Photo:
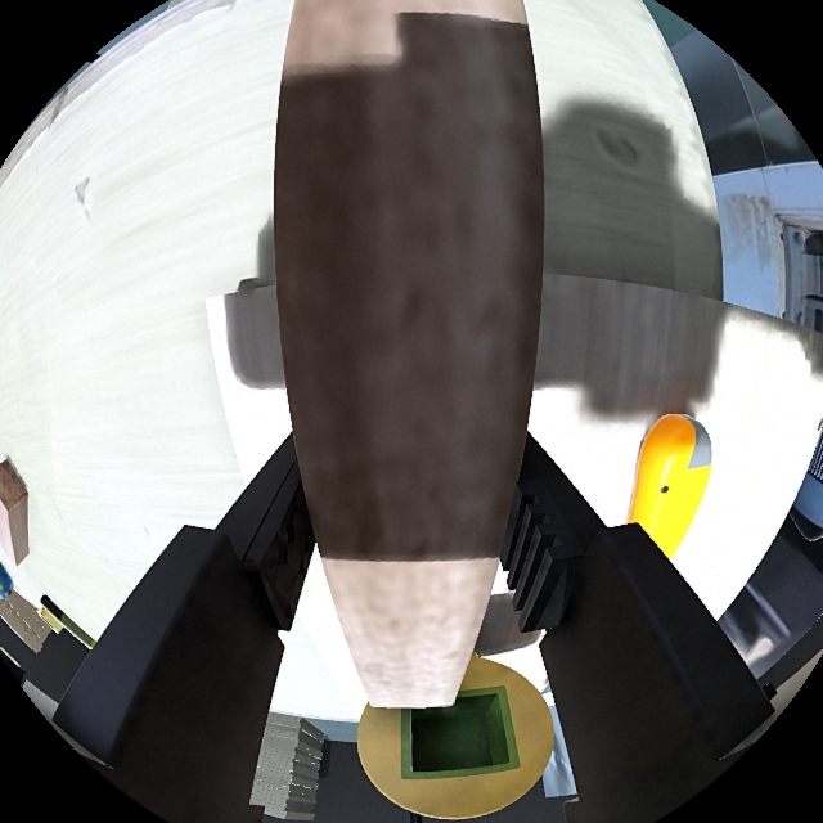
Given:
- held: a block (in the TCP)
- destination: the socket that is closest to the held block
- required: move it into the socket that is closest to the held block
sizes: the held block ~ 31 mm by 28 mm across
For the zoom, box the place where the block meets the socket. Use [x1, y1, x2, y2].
[200, 453, 570, 823]
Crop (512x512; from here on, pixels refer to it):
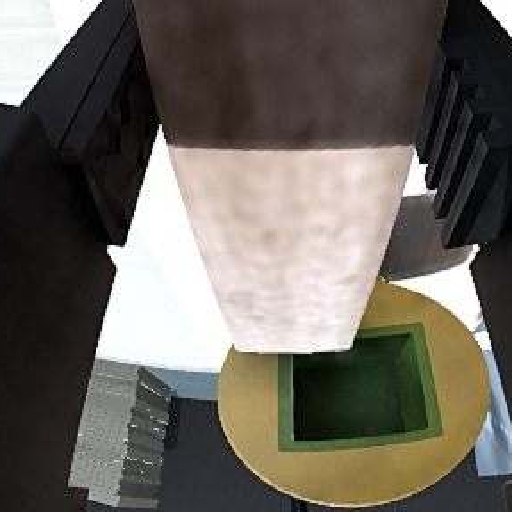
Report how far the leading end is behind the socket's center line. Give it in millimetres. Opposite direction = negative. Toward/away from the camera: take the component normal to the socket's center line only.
21
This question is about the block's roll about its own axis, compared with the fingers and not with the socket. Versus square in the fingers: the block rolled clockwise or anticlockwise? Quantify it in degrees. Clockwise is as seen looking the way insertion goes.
0 deg
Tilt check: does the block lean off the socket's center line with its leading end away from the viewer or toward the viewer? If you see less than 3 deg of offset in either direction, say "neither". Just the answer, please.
neither
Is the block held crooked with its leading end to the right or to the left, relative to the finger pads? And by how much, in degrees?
0 deg
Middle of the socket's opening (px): [357, 387]
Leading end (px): [292, 310]
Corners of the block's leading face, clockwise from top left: [241, 270], [343, 269], [350, 350], [235, 352]
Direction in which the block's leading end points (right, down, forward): [0.00, 0.92, 0.40]
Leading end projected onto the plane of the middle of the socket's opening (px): [293, 321]
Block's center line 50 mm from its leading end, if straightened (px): [288, 225]
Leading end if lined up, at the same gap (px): [360, 380]
